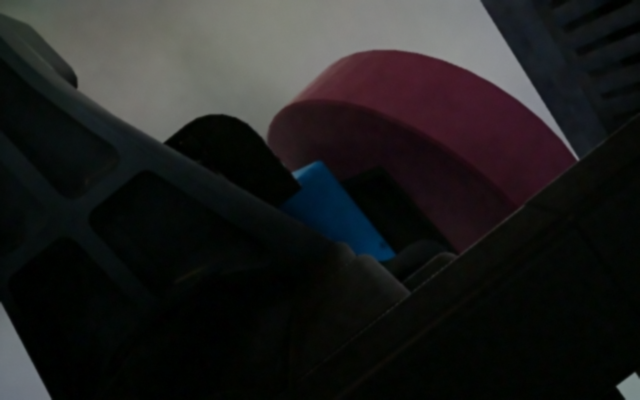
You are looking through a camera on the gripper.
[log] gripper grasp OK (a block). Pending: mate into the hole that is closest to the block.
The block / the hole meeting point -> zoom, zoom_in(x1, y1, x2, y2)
zoom_in(180, 10, 570, 400)
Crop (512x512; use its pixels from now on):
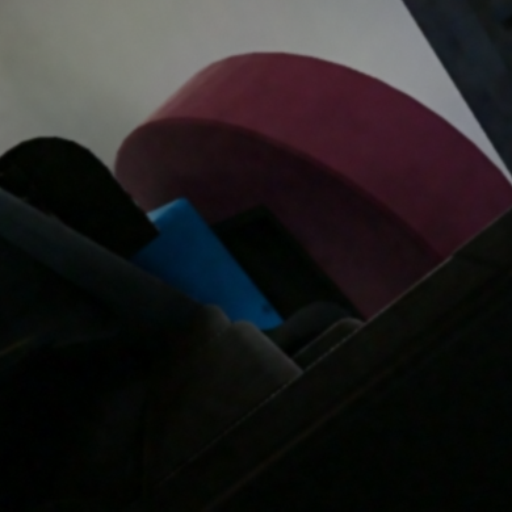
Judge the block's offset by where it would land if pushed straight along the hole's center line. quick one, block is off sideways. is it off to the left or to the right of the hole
to the left
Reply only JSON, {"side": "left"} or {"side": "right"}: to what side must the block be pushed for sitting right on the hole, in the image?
{"side": "right"}
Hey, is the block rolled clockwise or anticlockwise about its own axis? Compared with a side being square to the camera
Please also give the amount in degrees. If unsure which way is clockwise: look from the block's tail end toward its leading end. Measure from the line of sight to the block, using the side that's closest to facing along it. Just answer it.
13° clockwise
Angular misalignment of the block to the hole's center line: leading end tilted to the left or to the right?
right
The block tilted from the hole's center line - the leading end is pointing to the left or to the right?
right
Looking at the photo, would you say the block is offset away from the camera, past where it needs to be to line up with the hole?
No
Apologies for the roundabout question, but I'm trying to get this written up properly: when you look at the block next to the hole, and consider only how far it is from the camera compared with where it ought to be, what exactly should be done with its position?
Move it farther from the camera
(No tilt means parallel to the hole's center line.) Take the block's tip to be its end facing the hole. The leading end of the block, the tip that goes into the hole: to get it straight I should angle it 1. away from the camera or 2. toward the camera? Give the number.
1
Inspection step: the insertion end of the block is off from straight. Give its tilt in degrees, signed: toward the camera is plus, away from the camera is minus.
7°
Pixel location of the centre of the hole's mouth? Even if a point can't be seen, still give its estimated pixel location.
(276, 301)
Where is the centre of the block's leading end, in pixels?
(214, 278)
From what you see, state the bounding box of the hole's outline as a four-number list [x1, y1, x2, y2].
[178, 215, 398, 366]
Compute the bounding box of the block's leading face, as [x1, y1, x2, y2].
[136, 194, 313, 356]
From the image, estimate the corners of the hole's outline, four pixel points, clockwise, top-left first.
(178, 248), (265, 215), (398, 366), (284, 362)
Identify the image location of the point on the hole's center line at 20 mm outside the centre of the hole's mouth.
(236, 352)
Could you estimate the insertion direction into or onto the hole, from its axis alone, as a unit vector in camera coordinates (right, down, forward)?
[0.62, -0.68, 0.40]
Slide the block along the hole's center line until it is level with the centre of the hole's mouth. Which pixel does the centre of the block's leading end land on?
(236, 253)
